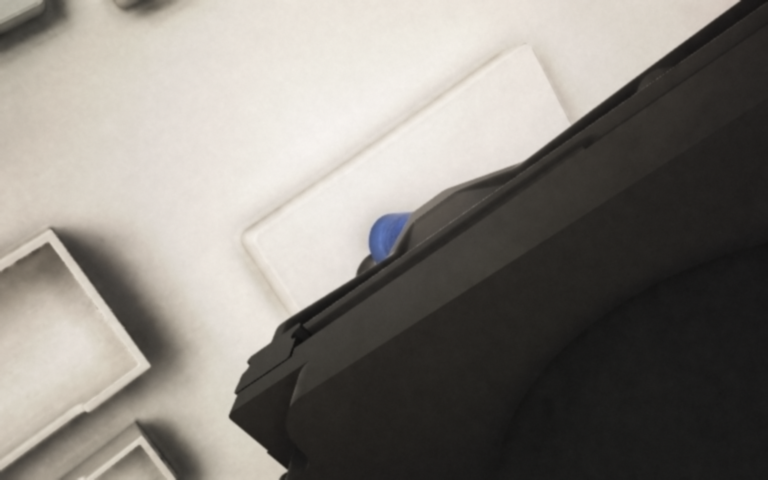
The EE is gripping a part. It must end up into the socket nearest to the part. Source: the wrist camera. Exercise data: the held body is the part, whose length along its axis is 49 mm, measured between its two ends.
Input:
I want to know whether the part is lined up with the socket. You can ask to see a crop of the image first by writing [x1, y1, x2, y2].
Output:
[230, 100, 490, 360]
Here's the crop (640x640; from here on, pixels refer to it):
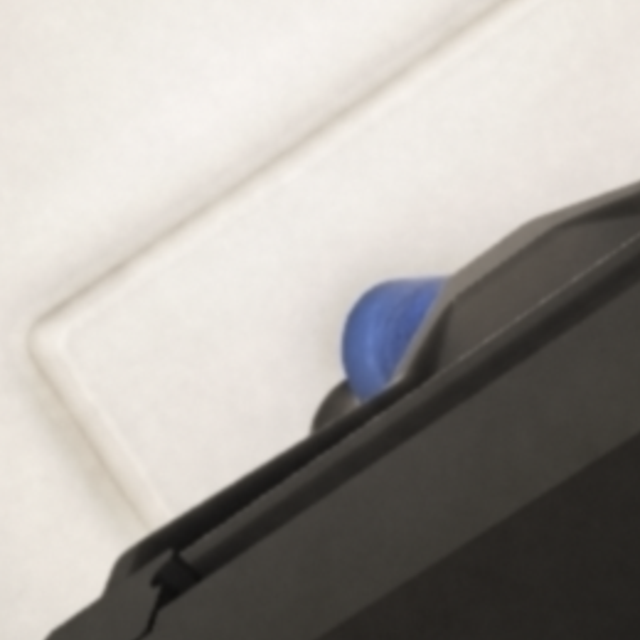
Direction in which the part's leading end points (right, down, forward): [-0.42, 0.01, 0.91]
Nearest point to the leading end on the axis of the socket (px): (384, 444)
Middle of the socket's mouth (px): (377, 443)
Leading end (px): (400, 350)
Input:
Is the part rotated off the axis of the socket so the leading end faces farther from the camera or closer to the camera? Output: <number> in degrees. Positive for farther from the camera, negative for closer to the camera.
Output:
0
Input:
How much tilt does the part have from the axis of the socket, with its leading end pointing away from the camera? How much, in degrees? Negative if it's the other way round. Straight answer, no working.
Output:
0
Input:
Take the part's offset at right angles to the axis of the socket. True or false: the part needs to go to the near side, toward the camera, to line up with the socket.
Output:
True
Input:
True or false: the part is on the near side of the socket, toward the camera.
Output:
False
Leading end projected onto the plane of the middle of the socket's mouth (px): (393, 349)
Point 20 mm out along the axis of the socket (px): (460, 457)
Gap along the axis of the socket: 1.8 mm
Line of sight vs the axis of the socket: 26°
